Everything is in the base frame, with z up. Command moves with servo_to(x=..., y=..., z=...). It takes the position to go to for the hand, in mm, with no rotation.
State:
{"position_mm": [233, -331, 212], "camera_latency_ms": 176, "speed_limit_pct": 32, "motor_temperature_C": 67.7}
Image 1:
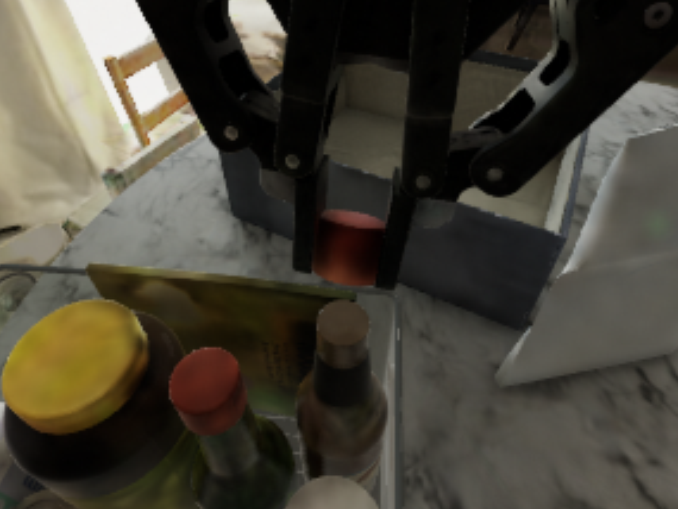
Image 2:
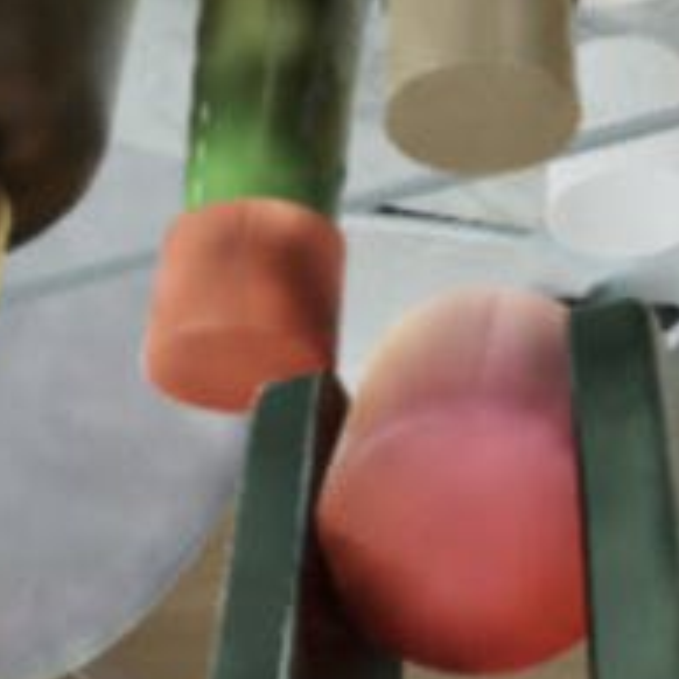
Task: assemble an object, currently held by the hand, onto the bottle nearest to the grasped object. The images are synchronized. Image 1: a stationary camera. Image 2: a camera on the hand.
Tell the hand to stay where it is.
servo_to(x=233, y=-331, z=212)
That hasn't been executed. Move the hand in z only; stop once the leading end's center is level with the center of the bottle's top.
servo_to(x=233, y=-331, z=180)
